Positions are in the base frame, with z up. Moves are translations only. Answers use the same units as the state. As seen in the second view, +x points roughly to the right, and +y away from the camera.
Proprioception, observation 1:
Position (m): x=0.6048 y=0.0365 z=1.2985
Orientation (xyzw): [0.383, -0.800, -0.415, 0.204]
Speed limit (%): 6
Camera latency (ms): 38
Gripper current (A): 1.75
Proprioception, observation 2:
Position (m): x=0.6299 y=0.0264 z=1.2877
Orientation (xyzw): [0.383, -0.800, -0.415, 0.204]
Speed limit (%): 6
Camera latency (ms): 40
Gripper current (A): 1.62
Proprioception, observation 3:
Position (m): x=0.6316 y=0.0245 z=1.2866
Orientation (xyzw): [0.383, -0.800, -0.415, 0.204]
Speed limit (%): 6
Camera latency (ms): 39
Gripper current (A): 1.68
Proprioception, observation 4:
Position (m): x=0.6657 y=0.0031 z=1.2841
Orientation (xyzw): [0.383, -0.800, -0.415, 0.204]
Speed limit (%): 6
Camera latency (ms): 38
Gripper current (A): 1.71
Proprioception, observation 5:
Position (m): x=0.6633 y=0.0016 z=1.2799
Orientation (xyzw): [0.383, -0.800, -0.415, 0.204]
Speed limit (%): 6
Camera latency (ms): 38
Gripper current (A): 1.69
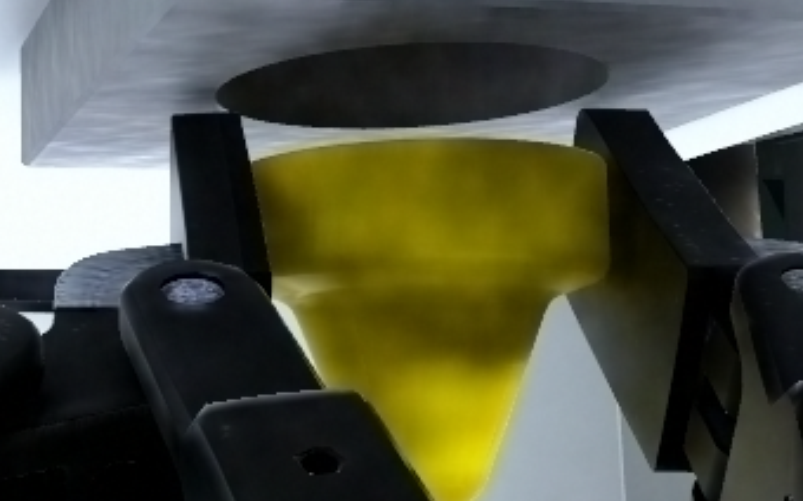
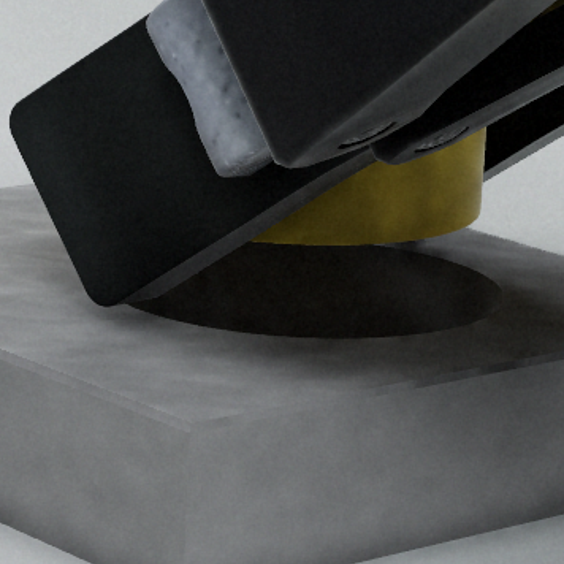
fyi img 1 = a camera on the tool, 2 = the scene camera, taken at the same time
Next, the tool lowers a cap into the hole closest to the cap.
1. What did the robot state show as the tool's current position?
x=0.6633 y=0.0016 z=1.2799

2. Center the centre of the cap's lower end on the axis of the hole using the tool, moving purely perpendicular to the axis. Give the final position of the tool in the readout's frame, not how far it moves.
x=0.6652 y=0.0008 z=1.2799

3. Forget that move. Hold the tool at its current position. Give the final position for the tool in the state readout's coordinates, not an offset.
x=0.6633 y=0.0016 z=1.2799

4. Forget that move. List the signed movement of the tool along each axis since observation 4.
x=-0.0024 y=-0.0015 z=-0.0042
